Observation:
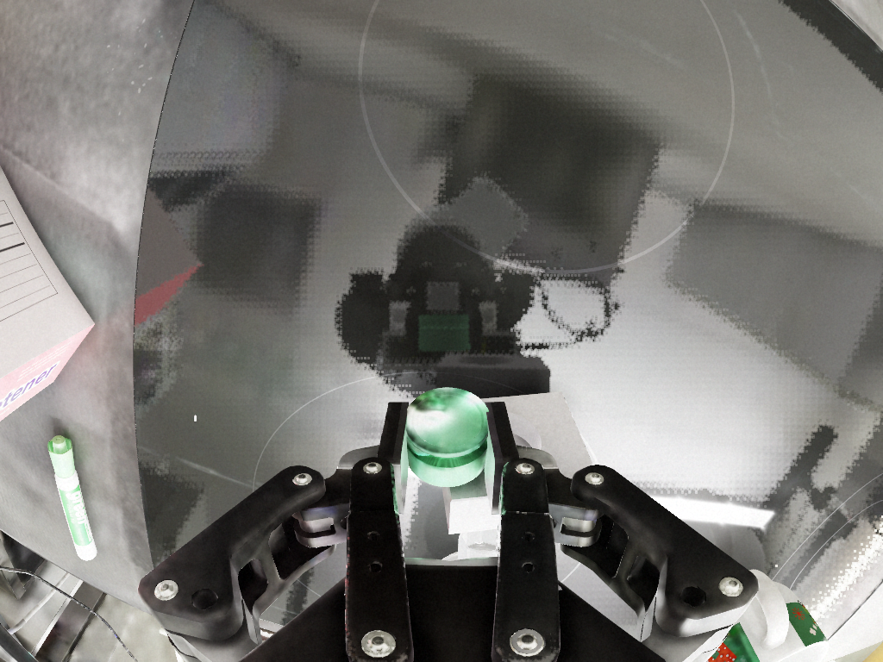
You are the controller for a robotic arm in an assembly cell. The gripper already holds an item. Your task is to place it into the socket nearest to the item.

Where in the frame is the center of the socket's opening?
(501, 440)
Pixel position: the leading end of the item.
(446, 452)
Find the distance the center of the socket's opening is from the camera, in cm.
18.2 cm
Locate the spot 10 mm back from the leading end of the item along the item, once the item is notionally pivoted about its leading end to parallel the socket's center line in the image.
(447, 434)
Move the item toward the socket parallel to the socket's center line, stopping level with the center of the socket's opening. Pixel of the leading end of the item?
(446, 459)
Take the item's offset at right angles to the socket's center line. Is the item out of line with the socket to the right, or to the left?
left
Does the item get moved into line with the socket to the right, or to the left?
right
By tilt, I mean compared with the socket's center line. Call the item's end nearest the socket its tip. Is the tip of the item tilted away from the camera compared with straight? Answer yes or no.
yes
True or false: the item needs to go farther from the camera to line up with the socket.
True
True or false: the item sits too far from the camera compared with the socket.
False
